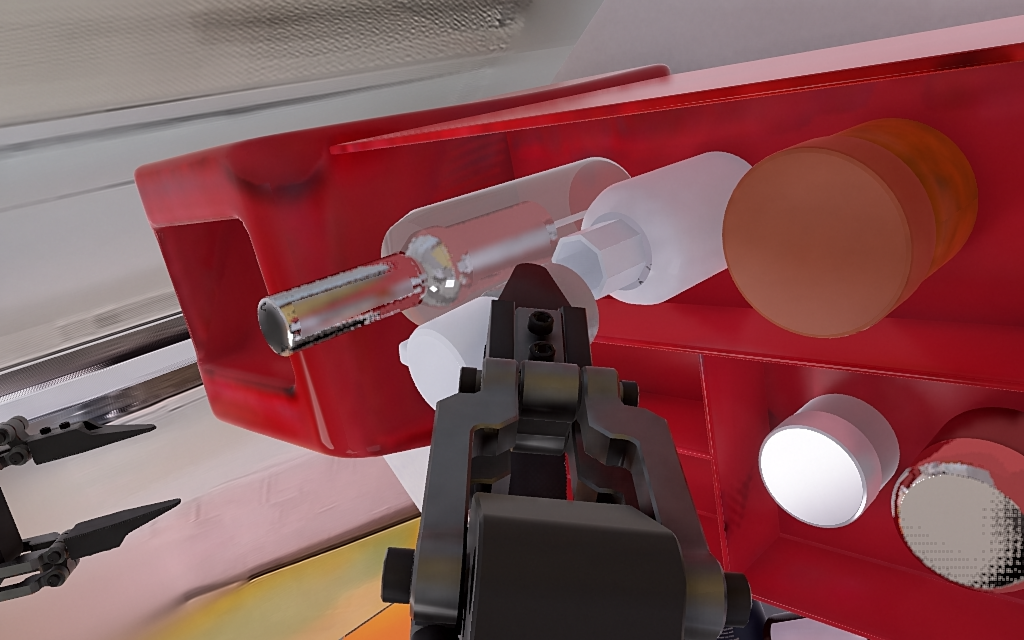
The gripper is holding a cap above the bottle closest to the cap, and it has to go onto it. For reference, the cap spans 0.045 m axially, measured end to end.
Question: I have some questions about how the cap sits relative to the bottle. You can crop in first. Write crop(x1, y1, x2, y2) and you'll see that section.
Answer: crop(300, 120, 680, 500)
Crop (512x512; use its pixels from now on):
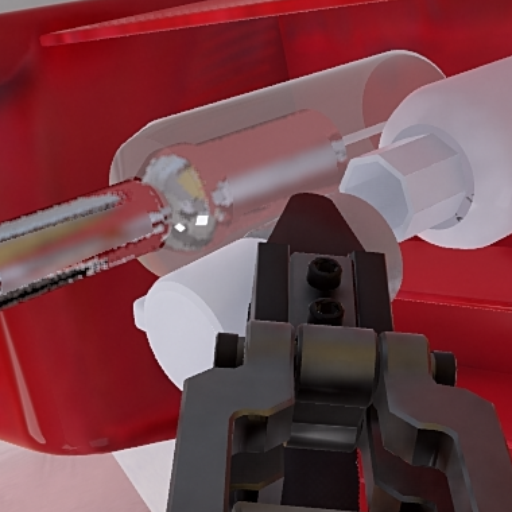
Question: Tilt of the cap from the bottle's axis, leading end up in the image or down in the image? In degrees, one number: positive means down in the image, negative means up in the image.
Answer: -3
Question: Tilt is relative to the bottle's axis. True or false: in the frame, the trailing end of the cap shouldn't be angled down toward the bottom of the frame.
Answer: True
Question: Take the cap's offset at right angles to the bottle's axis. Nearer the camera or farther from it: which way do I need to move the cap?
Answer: Farther from it.
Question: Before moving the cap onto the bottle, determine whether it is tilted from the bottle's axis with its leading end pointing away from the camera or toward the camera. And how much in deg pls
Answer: Toward, 2 degrees
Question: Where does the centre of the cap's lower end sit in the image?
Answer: (355, 250)
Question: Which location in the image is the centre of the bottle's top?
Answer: (375, 200)
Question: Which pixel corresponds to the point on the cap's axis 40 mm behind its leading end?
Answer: (206, 332)
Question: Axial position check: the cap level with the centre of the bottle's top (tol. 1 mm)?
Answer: No
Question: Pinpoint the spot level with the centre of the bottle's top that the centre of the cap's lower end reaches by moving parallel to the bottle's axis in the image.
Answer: (404, 227)
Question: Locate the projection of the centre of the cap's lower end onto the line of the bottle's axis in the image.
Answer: (326, 221)
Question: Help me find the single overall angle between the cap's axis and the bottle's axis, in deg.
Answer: 3 degrees
